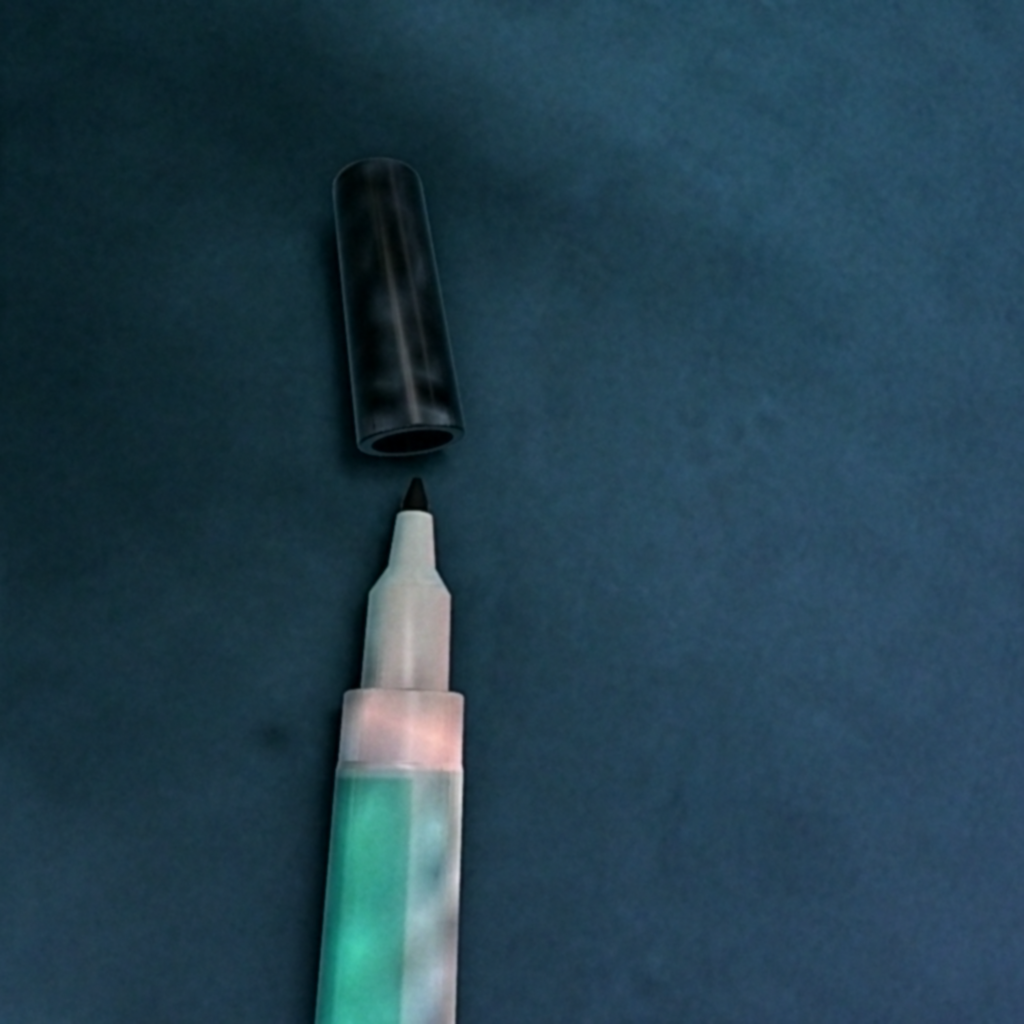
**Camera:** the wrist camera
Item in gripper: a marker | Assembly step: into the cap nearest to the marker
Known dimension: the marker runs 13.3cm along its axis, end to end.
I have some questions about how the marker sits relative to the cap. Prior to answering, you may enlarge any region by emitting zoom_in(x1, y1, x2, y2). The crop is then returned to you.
zoom_in(210, 420, 540, 750)
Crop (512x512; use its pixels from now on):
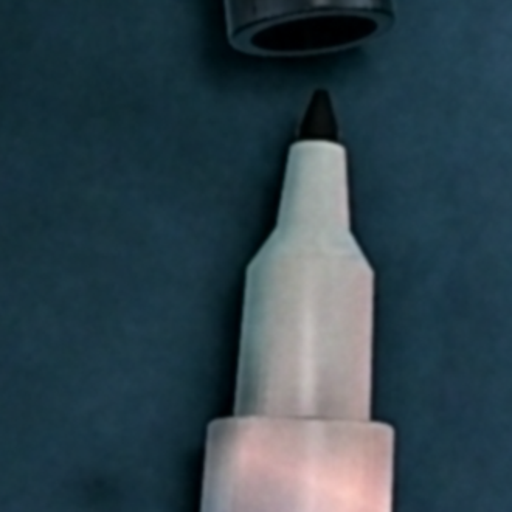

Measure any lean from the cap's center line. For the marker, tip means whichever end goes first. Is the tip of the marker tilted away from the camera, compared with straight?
Yes

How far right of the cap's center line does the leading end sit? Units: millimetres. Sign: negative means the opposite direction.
0

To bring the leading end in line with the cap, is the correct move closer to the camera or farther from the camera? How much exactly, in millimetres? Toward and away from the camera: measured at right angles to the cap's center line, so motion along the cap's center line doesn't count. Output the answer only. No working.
closer, 2 mm

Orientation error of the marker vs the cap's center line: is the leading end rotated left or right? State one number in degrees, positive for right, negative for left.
10
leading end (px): (321, 92)
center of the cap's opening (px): (314, 33)
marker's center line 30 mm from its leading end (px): (303, 402)
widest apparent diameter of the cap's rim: 129 px
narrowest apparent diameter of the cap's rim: 33 px
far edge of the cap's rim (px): (316, 49)
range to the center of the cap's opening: 11.6 cm
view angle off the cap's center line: 75 degrees
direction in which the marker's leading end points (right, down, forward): [0.01, -0.94, 0.33]
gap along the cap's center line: 5 mm
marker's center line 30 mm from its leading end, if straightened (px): (363, 400)
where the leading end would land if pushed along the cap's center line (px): (313, 40)
